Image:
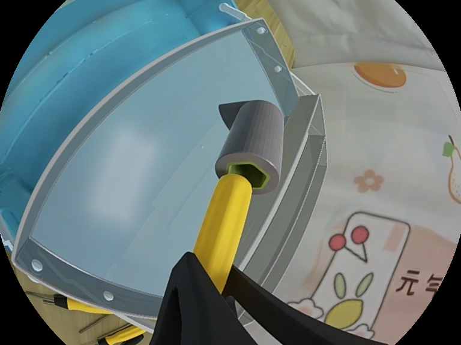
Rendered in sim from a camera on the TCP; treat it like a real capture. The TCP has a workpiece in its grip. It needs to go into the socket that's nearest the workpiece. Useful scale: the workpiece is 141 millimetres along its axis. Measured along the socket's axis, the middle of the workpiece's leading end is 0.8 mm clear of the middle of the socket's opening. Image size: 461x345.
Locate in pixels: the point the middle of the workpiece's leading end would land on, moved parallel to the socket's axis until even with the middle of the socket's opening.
(237, 177)
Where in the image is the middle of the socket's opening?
(246, 176)
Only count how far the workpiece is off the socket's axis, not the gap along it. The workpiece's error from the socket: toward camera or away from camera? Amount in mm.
Away from camera, 2 mm.
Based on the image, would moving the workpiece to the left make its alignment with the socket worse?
Yes
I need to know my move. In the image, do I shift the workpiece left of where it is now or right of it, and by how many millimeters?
Right of it, 4 mm
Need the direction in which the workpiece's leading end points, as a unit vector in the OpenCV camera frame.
[0.28, -0.84, 0.47]
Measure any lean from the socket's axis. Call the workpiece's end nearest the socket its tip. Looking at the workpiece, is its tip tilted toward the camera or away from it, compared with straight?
toward
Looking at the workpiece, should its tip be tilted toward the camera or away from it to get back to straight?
away
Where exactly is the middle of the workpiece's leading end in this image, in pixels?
(237, 178)
